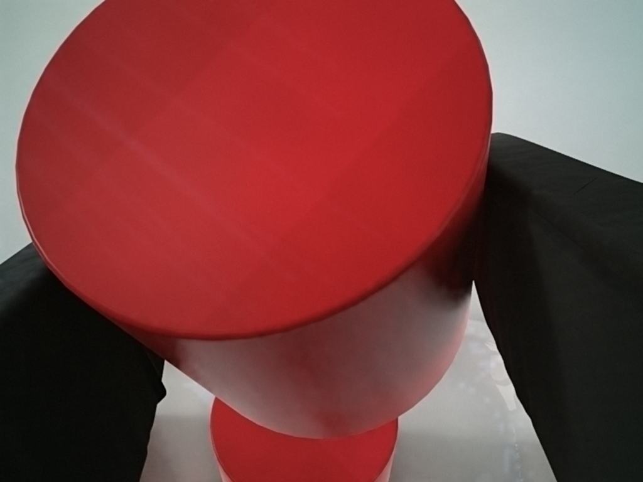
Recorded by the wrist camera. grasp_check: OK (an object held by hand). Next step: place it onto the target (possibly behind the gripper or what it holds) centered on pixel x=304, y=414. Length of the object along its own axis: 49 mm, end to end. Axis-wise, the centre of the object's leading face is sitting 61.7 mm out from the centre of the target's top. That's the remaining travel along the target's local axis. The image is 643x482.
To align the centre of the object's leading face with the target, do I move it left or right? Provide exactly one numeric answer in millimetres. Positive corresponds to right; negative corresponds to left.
-4.3
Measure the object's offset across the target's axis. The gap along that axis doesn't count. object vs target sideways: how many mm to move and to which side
4.3 mm, left
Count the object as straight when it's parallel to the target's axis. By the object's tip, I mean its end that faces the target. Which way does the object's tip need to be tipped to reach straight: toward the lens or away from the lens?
Toward the lens, by 15.4°.
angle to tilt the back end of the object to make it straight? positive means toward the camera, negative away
-15.4°
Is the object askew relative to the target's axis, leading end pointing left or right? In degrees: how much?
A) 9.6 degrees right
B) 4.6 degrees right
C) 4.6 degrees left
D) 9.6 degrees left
A
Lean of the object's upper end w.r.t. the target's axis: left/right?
Left
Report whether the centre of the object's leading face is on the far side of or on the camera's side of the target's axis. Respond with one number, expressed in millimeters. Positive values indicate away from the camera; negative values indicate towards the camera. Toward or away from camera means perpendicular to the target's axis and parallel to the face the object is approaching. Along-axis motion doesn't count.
-10.1
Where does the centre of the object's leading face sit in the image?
(324, 292)
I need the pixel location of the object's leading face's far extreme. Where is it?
(315, 172)
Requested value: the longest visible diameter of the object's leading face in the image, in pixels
285 px
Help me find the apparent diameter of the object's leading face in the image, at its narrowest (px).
263 px
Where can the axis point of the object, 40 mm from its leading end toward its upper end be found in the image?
(265, 155)
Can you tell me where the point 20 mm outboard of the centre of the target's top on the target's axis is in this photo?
(302, 371)
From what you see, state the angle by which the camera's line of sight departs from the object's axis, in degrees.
22.9 degrees
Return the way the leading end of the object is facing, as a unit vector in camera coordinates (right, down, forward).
[0.16, 0.43, 0.89]
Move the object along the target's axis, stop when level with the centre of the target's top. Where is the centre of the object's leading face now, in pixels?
(323, 454)
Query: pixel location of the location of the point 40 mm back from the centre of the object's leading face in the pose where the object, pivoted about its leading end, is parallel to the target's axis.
(326, 79)
